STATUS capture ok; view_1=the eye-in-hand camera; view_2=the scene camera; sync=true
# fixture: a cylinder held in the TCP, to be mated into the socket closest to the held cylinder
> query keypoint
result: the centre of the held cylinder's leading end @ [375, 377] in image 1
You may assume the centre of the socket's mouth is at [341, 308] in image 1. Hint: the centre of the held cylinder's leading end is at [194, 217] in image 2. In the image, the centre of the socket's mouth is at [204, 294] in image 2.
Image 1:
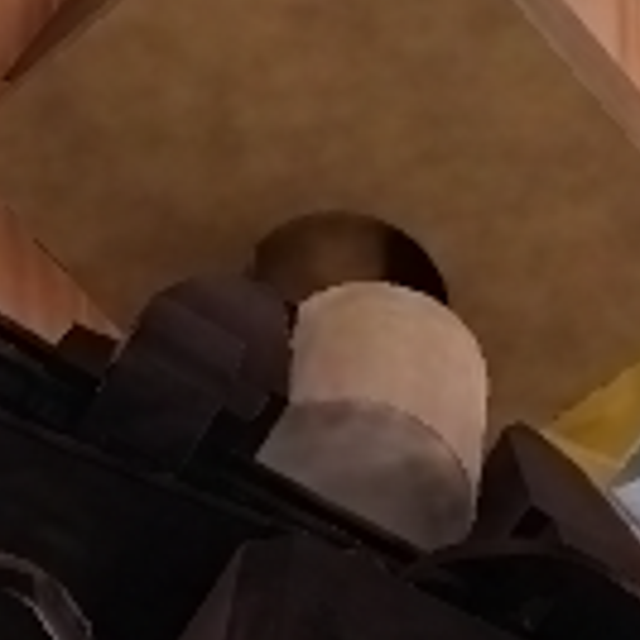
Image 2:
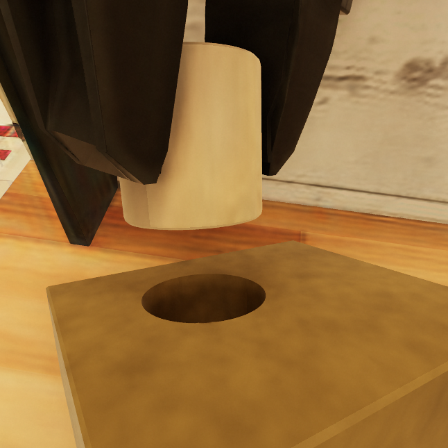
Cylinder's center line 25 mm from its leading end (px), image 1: [351, 481]
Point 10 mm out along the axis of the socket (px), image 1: [332, 340]
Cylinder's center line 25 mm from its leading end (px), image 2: [186, 90]
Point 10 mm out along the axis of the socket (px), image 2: [202, 256]
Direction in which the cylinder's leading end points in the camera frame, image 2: [0.04, 0.96, 0.26]
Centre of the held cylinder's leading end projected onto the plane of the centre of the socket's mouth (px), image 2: [198, 306]
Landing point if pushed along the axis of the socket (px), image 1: [391, 308]

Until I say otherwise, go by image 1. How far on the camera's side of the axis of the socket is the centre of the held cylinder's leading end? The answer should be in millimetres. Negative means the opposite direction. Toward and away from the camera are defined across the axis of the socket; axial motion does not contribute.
2.1

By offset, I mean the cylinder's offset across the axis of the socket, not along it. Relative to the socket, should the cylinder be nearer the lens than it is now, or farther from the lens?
Farther

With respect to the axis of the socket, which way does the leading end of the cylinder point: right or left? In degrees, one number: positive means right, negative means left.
0
